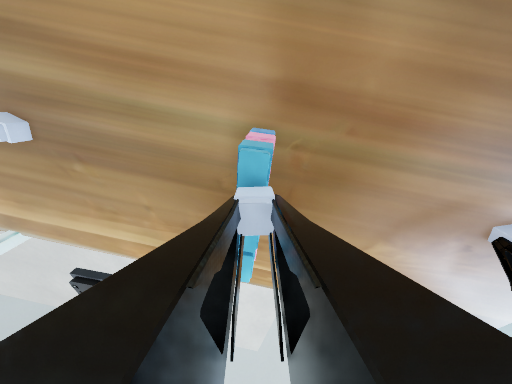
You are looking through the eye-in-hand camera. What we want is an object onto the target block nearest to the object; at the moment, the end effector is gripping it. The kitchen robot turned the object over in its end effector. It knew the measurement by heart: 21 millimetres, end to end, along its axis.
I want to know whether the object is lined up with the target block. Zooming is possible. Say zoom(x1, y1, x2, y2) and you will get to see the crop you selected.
zoom(160, 120, 300, 260)
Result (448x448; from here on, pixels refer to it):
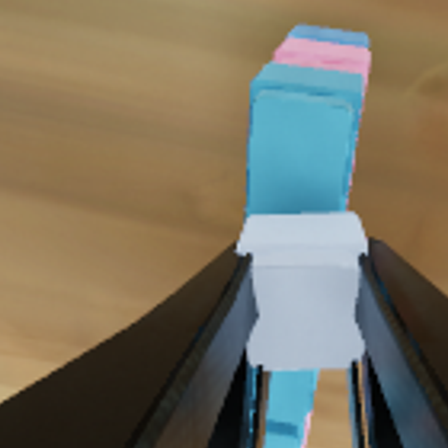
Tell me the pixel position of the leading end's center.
(303, 264)
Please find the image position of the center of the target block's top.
(292, 201)
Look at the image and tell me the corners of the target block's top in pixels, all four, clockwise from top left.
(250, 93), (355, 107), (327, 289), (242, 276)
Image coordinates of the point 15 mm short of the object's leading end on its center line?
(303, 302)
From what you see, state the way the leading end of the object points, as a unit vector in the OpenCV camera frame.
[-0.01, -0.33, 0.94]
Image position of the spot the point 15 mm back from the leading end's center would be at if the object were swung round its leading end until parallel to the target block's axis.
(292, 316)
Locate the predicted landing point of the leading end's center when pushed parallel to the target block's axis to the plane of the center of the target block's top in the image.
(306, 250)
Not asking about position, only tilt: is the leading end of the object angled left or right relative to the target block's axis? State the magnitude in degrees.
Left, 4°
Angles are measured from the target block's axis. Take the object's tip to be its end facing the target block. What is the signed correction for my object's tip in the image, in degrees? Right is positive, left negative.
4°
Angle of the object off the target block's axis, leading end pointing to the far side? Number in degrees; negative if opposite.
12
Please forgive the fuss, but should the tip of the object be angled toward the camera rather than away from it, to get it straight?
Yes
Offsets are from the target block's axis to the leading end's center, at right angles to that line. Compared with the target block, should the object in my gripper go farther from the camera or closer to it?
It should go closer to the camera.
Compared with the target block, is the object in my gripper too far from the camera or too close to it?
It's too far from the camera.
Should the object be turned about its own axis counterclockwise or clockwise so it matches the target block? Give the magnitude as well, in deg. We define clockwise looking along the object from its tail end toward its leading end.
Clockwise, 8°
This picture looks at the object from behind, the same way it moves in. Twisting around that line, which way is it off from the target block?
Counterclockwise.
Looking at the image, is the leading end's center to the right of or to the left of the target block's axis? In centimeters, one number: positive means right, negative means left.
0.49
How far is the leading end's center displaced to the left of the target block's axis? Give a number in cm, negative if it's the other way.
-0.49
